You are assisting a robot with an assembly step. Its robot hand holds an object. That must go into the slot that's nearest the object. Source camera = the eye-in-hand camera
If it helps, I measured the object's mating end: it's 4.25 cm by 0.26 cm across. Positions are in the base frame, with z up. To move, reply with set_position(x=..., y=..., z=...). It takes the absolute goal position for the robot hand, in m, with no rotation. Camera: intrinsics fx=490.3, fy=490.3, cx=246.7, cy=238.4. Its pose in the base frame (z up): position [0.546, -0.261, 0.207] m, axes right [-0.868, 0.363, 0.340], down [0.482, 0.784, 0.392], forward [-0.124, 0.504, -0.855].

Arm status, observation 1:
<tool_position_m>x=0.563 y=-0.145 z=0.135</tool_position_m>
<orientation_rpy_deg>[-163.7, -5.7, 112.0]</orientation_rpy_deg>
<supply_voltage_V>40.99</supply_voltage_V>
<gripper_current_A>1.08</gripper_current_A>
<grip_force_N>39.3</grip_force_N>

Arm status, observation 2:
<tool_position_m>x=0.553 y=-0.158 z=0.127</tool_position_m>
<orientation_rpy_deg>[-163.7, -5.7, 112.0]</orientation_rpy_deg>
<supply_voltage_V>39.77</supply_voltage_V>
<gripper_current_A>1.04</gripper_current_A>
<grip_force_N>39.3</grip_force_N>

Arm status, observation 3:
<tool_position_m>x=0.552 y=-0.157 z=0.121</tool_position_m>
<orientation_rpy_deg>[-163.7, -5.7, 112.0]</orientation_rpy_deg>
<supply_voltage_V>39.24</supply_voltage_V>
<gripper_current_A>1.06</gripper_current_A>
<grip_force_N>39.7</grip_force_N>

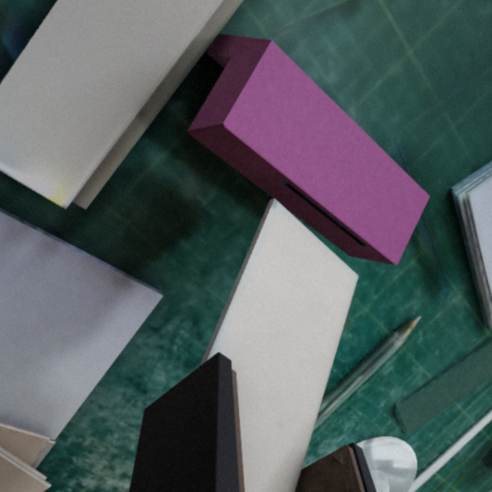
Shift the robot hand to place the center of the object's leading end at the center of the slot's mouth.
set_position(x=0.542, y=-0.154, z=0.109)
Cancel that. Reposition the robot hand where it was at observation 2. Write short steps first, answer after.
Now at x=0.552 y=-0.157 z=0.121
Move by x=0.001 y=-0.001 z=0.006
x: 0.552 + 0.001 = 0.553
y: -0.157 - 0.001 = -0.158
z: 0.121 + 0.006 = 0.127
=> set_position(x=0.553, y=-0.158, z=0.127)
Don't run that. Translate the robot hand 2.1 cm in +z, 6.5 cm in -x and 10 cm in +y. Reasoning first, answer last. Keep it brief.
Now at x=0.552 y=-0.157 z=0.121
Move by x=-0.065 y=0.100 z=0.021
x: 0.552 - 0.065 = 0.487
y: -0.157 + 0.100 = -0.057
z: 0.121 + 0.021 = 0.142
=> set_position(x=0.487, y=-0.057, z=0.142)
